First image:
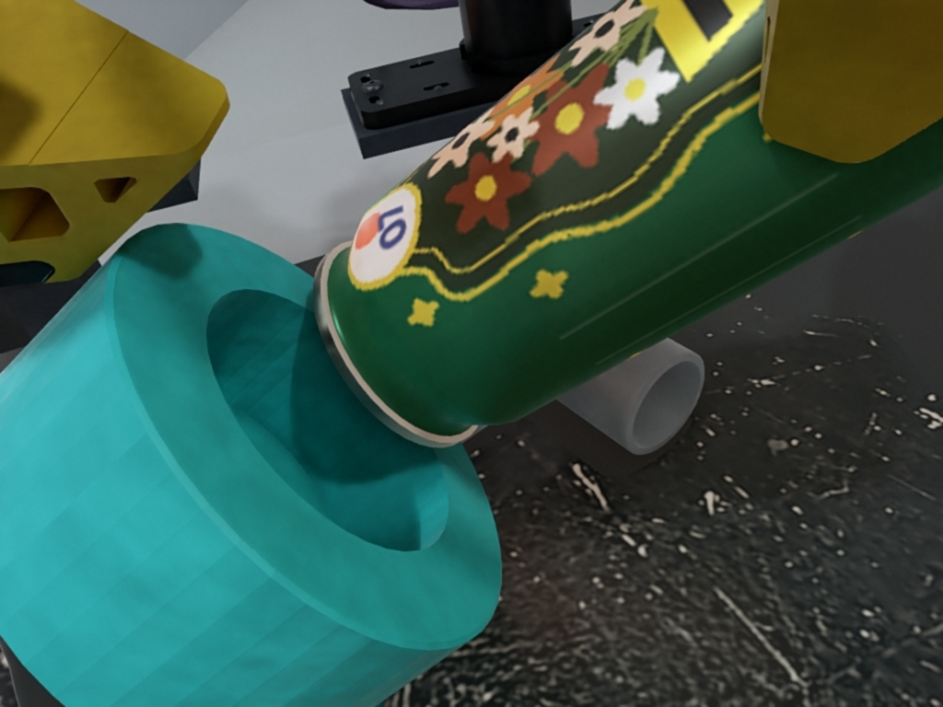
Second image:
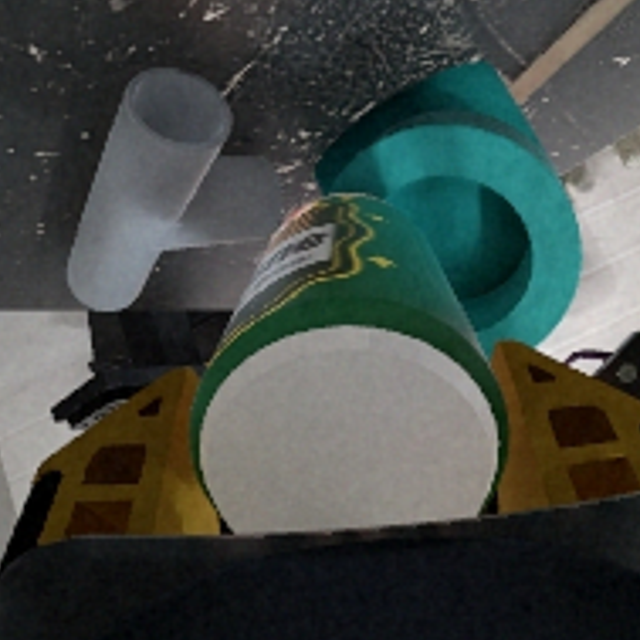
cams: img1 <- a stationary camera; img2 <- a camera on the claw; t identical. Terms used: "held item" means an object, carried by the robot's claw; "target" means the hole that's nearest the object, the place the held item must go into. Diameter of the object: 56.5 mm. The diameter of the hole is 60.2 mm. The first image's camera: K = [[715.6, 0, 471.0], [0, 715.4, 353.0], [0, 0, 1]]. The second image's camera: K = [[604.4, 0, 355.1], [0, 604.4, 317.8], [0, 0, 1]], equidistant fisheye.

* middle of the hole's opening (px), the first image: [340, 411]
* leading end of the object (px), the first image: [401, 343]
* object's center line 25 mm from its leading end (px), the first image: [483, 288]
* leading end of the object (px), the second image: [349, 267]
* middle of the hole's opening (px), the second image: [446, 260]
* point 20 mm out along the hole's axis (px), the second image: [441, 283]
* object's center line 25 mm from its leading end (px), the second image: [349, 290]
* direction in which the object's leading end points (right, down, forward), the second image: [-0.01, -0.36, 0.93]
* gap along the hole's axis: 7.0 mm
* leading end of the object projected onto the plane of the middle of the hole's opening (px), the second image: [353, 260]
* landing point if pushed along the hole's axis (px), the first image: [379, 362]
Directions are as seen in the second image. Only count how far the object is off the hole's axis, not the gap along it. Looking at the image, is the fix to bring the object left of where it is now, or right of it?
The fix is to bring it right.
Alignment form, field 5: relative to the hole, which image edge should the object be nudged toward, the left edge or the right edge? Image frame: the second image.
Right edge
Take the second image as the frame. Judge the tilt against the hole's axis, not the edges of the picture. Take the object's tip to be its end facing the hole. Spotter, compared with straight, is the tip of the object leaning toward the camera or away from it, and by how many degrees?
Away from the camera, 10°
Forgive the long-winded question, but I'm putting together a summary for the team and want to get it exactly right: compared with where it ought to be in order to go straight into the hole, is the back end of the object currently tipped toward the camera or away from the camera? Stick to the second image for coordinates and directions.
Toward
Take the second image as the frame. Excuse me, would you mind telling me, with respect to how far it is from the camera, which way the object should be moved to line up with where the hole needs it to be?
Nearer the camera
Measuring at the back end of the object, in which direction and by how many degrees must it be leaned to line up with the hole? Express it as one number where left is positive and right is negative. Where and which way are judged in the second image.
+10°
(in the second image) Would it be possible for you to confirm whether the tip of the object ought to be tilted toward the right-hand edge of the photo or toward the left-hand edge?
It ought to be tilted toward the right-hand edge.
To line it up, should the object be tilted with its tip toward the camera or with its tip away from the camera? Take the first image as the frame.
Tilt it 13° with its tip toward the camera.
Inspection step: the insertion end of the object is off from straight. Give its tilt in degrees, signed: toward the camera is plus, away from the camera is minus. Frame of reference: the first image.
-13°
